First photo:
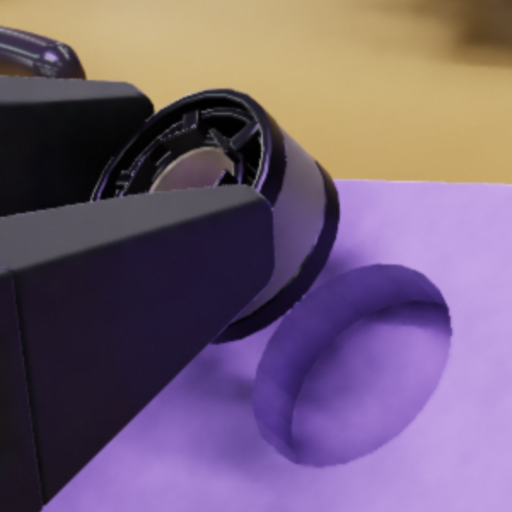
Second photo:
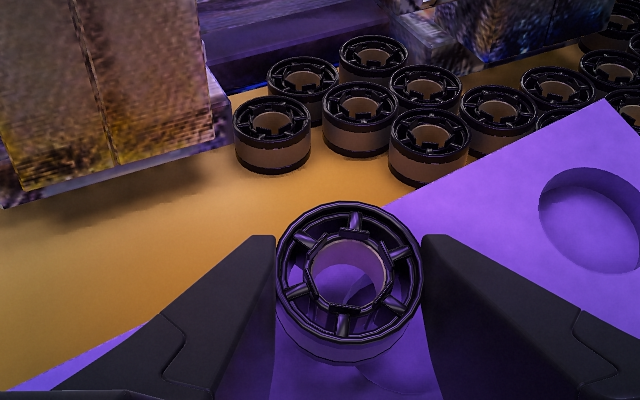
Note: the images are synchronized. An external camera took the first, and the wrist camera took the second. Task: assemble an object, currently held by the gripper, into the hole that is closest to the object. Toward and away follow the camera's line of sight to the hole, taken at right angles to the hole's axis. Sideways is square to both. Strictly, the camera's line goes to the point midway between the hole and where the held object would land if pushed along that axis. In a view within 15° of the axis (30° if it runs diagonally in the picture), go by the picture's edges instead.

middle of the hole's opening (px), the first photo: (349, 363)
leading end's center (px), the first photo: (247, 247)
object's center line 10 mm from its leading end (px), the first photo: (196, 201)
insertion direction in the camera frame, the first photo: [0.50, 0.46, 0.73]
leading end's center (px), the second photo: (342, 296)
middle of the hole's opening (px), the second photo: (406, 325)
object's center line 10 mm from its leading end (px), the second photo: (347, 277)
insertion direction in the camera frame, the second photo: [-0.06, 0.49, 0.87]
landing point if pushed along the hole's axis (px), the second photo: (337, 317)
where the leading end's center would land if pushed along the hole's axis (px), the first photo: (300, 297)
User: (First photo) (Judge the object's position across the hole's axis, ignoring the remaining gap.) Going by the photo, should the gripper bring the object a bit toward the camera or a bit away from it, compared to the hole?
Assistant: A bit toward the camera, 13.8 mm.
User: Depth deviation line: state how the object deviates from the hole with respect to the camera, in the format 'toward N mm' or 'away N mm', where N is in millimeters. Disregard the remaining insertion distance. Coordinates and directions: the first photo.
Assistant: away 13.8 mm
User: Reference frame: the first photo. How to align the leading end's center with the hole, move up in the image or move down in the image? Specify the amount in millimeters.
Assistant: 1.6 mm down
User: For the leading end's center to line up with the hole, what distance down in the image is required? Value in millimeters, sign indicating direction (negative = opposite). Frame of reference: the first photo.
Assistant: 1.6
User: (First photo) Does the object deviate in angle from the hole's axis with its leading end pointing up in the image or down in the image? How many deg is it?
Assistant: 1 degree up
